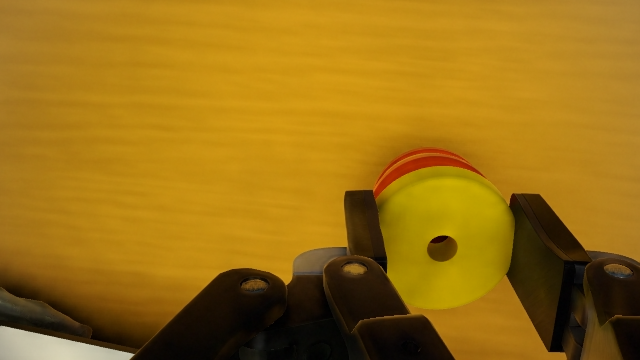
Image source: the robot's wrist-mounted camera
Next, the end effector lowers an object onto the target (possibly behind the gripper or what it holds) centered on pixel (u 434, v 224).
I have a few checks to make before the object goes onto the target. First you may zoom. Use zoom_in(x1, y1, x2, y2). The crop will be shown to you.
zoom_in(340, 120, 580, 360)
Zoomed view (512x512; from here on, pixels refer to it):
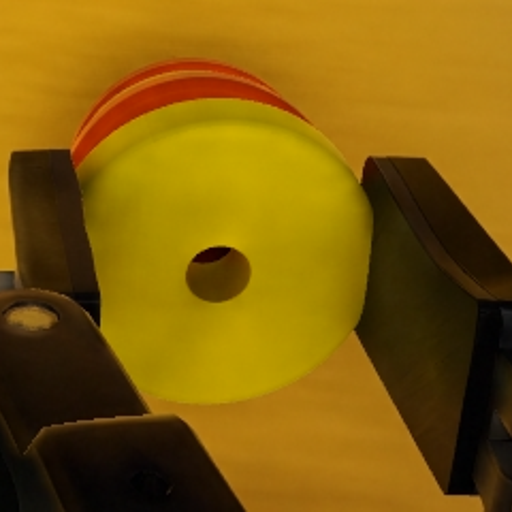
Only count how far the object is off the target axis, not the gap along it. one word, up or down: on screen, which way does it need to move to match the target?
down
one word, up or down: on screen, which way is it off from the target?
up
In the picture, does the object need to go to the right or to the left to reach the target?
It needs to go to the right.
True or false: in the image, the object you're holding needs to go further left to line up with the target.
False
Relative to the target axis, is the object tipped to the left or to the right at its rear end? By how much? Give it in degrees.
5° right
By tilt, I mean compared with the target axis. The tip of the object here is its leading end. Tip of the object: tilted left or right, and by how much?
Left by 5°
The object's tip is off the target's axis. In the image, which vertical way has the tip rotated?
Up
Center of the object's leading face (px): [205, 236]
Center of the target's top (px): [201, 222]
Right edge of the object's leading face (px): [361, 232]
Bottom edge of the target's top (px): [197, 361]
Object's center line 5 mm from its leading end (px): [212, 256]
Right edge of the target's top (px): [349, 225]
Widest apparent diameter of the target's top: 291 px
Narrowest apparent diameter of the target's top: 279 px
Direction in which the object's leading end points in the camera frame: [-0.01, -0.42, 0.91]
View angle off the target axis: 14°
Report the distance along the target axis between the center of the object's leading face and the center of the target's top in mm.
Unclear when looking along the axis: probably 0 to 17 mm. A look from the side would settle it.
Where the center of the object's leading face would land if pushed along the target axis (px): [196, 212]
